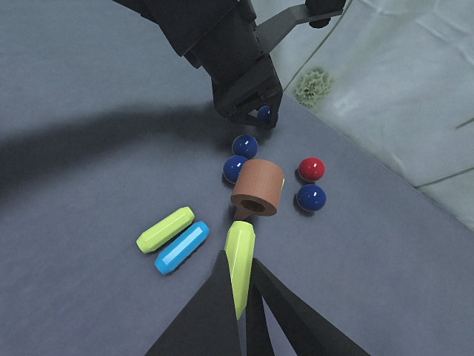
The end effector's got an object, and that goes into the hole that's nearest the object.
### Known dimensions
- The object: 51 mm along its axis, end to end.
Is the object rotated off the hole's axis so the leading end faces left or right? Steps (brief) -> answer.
Leading end at (243, 223)
30 mm back along its center line: (234, 271)
If it were straight, that would be at (229, 270)
The difference has a component of 5.8 px right
At about 1.62 px/mm, that's 5.8 / 1.62 = 3.6 mm
Its back end leans asin(3.6 / 30) = 7° that way, so its leading end points left
Answer: left
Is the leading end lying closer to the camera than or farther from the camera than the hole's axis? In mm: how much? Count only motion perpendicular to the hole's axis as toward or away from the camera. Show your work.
Leading end at (243, 223), hole at (252, 206)
Gap along the axis ≈ 16.0 mm
Pushed straight in, it lands at (249, 203)
Its miss has a component of 1.2 px closer to the camera
Scale that way ≈ 0.48 px/mm
Offset = 1.2 / 0.48 = 2.5 mm
Answer: closer, 2.5 mm
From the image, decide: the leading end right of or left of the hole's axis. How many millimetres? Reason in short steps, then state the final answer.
Leading end at (243, 223), hole at (252, 206)
Gap along the axis ≈ 16.0 mm
Pushed straight in, it lands at (249, 203)
Its miss has a component of 4.2 px left
Scale that way ≈ 1.3 px/mm
Offset = 4.2 / 1.3 = 3.2 mm
Answer: left, 3.2 mm
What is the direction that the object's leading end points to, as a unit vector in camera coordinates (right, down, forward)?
[0.19, -0.84, 0.50]
